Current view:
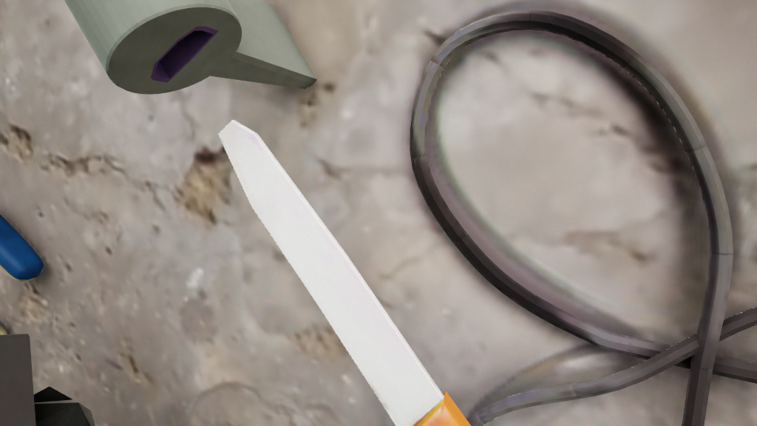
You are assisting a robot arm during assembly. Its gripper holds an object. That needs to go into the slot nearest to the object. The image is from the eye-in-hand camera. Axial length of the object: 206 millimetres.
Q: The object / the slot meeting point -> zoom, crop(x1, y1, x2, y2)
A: crop(40, 0, 400, 360)
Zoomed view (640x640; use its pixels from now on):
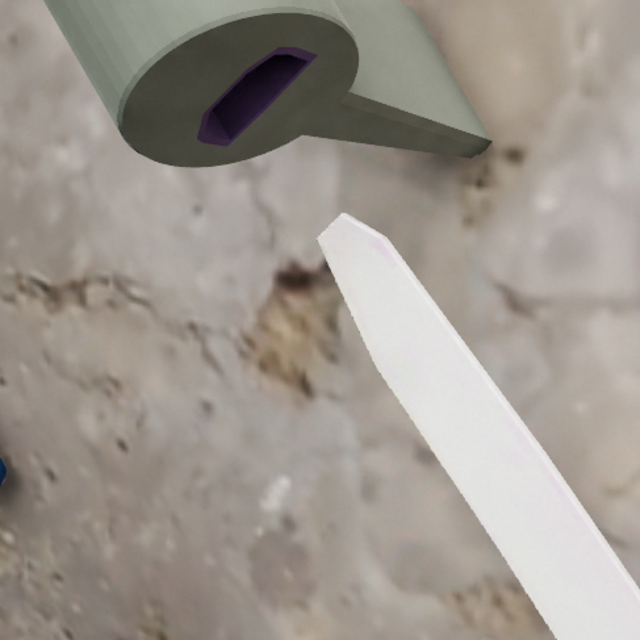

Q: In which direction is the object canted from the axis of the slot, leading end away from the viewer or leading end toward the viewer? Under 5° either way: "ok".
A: ok

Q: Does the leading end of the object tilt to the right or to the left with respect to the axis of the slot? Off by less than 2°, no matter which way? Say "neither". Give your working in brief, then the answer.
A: Leading end at (330, 224)
50 mm back along its center line: (504, 477)
If it were straight, that would be at (486, 490)
The difference has a component of 22.2 px to the right
At about 6.27 px/mm, that's 22.2 / 6.27 = 3.5 mm
Its back end leans asin(3.5 / 50) = 4° that way, so its leading end points to the left
Final answer: Left

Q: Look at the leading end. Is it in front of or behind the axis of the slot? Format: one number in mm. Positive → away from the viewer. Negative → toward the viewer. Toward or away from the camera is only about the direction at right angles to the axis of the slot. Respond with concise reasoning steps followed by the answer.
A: Leading end at (330, 224), slot at (249, 97)
Gap along the axis ≈ 18.1 mm
Pushed straight in, it lands at (275, 130)
Its miss has a component of 40.6 px away from the viewer
Scale that way ≈ 3.44 px/mm
Offset = 40.6 / 3.44 = 11.8 mm
Final answer: 11.8

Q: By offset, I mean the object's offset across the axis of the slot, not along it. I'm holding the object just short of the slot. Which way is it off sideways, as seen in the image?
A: Right.

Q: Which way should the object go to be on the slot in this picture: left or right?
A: left

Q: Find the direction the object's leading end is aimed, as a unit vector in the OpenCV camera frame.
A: [-0.56, -0.83, -0.01]

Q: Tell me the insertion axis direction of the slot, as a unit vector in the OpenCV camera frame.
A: [-0.51, -0.86, 0.03]
